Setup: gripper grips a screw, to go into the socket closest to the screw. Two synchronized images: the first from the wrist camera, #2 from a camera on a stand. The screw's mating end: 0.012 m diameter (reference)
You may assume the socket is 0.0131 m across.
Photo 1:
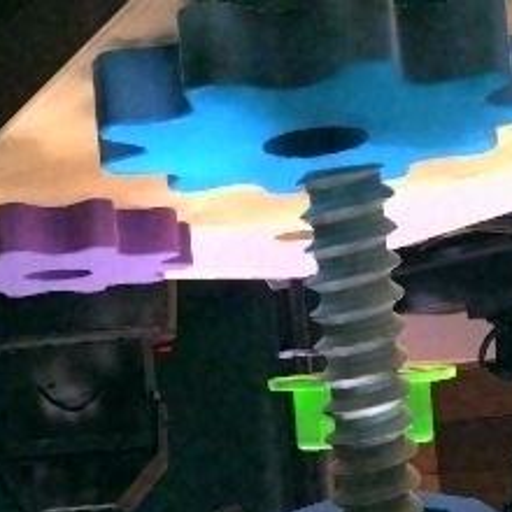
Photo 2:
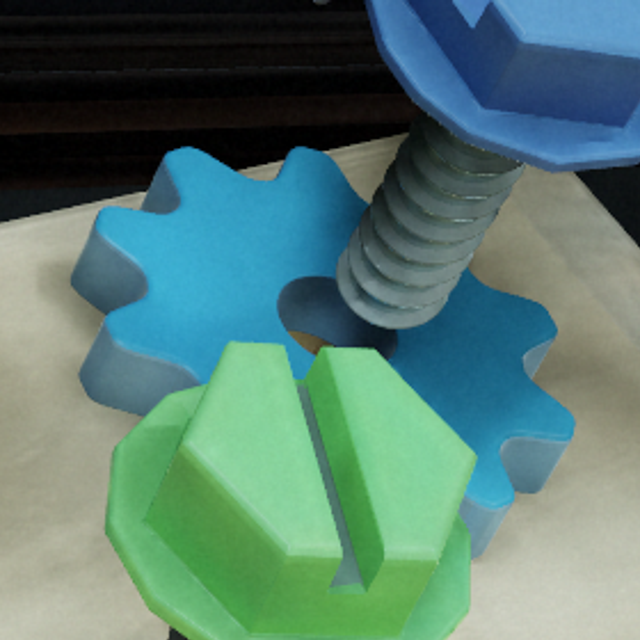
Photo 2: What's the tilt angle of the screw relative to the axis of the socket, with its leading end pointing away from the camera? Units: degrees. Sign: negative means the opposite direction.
+14
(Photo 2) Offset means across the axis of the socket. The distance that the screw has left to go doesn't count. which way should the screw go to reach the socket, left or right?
left
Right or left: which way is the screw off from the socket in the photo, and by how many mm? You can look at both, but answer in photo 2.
Right, 2.5 mm
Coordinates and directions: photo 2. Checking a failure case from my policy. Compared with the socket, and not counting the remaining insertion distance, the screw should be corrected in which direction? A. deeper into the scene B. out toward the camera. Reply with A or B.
B
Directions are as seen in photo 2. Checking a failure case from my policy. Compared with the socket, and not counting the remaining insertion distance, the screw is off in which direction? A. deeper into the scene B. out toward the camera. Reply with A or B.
A
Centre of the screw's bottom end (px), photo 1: (338, 167)
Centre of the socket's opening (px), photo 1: (315, 143)
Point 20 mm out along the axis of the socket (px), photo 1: (331, 305)
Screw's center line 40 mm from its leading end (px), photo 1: (371, 483)
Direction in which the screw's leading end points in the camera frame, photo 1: [-0.12, -0.96, -0.24]
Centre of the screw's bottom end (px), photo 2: (380, 290)
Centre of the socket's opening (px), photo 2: (337, 320)
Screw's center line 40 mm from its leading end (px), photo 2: (507, 64)
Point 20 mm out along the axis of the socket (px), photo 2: (410, 182)
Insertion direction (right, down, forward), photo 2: [-0.36, 0.68, 0.64]
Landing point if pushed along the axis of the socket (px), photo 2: (366, 316)
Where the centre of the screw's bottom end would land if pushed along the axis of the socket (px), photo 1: (335, 134)
